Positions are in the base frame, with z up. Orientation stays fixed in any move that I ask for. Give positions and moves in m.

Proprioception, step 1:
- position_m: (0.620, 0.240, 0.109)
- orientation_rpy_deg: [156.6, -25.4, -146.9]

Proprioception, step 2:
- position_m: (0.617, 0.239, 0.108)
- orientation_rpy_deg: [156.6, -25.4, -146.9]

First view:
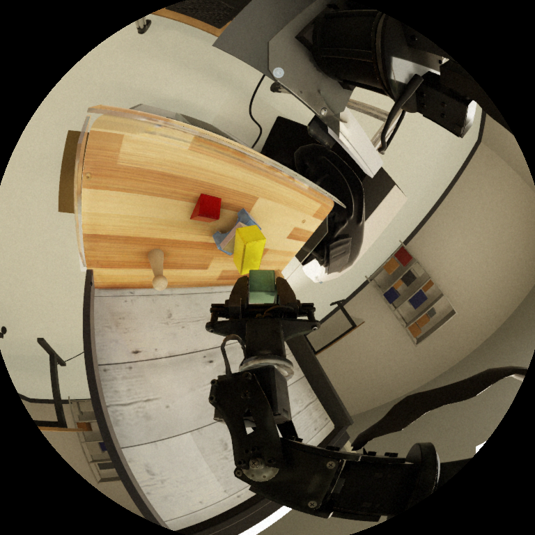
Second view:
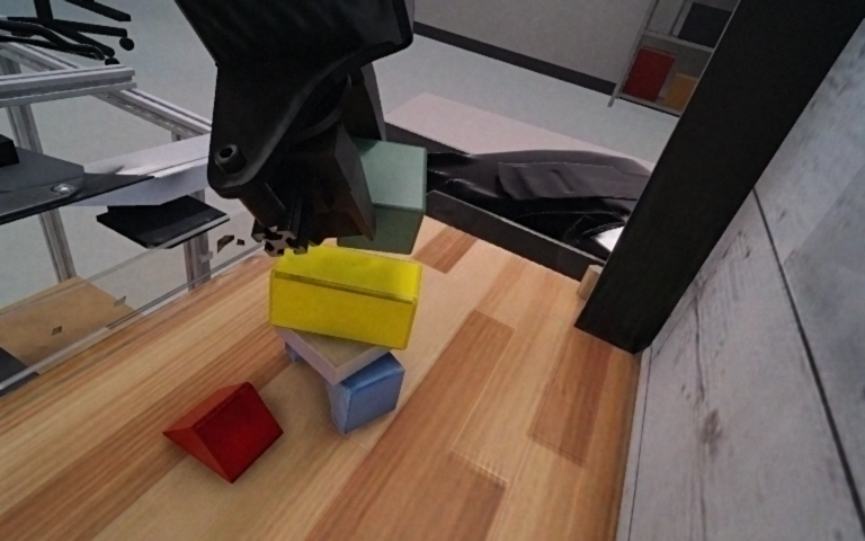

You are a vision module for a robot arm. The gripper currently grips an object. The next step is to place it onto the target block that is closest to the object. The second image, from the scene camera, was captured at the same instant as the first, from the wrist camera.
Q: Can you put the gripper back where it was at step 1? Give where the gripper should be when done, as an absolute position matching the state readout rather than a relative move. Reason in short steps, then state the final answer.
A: Now at (0.617, 0.239, 0.108)
Move by (0.003, 0.001, 0.001)
x: 0.617 + 0.003 = 0.620
y: 0.239 + 0.001 = 0.240
z: 0.108 + 0.001 = 0.109
=> (0.620, 0.240, 0.109)

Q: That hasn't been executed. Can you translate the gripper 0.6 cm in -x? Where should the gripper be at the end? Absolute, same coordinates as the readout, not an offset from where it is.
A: (0.611, 0.239, 0.108)
